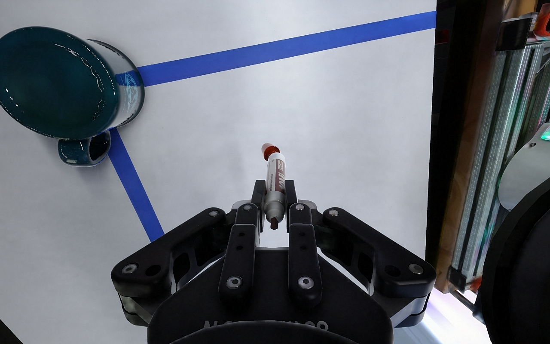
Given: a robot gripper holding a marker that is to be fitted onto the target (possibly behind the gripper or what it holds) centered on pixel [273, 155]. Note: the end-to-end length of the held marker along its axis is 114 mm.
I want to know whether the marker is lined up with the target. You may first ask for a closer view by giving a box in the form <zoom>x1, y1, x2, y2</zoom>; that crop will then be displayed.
<zoom>230, 110, 330, 210</zoom>
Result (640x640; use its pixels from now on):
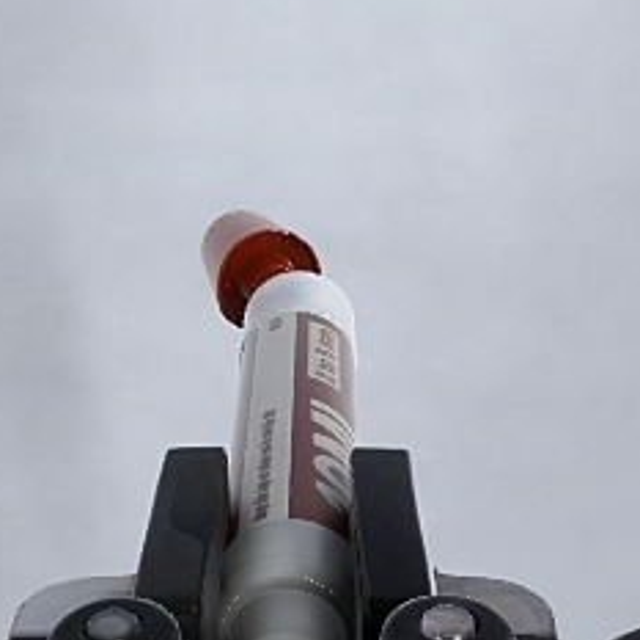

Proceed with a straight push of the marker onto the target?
Not yet. Swing the marker's tail end 16° right and 4° up in the image, pivoting on its leading end. Shift the marker 1.2 mm left and 2.8 mm up in the image. Then push it straight on.

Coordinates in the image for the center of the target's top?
(278, 291)

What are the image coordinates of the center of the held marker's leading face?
(299, 322)

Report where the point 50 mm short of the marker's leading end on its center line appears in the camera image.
(294, 462)

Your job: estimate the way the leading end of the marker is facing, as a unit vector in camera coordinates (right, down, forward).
[0.02, -0.41, 0.91]

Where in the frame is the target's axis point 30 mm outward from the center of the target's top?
(327, 345)

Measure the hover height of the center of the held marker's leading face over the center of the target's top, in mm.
9.1 mm

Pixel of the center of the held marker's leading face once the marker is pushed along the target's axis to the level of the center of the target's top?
(285, 307)

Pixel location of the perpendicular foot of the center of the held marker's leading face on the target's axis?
(292, 306)

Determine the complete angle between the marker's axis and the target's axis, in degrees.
16°
